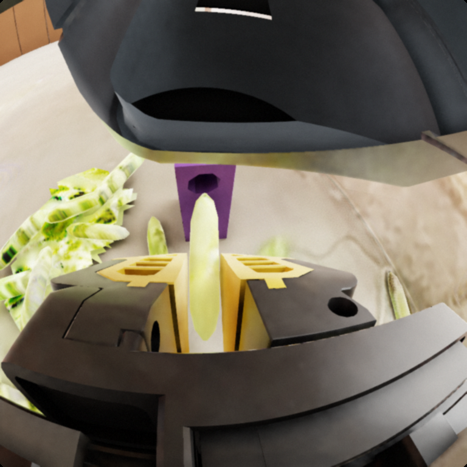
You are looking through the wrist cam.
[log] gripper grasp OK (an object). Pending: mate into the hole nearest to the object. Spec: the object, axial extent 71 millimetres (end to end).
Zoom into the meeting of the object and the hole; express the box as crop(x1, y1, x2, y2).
crop(120, 170, 290, 340)
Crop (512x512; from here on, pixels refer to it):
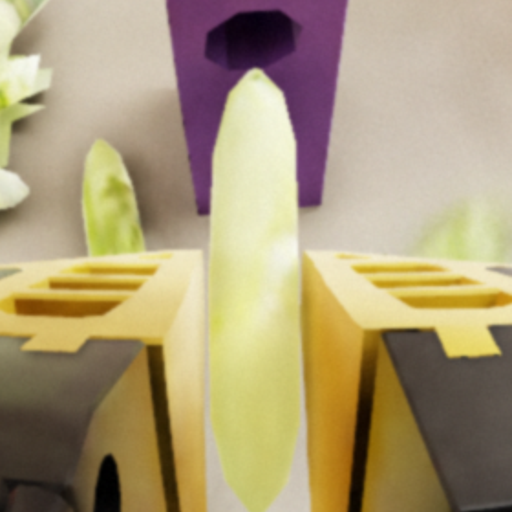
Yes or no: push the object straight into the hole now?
No. Tilt the object's tail end 6° right and 14° towards the camera, pivoting on its leading end. Then slide it straight in.
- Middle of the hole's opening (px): (252, 41)
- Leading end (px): (255, 70)
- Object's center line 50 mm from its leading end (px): (253, 374)
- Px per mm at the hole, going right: 5.7
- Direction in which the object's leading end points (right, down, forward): [-0.03, -0.95, 0.30]
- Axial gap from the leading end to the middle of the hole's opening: 7.1 mm
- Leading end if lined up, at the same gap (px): (255, 71)
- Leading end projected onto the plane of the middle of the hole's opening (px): (252, 41)
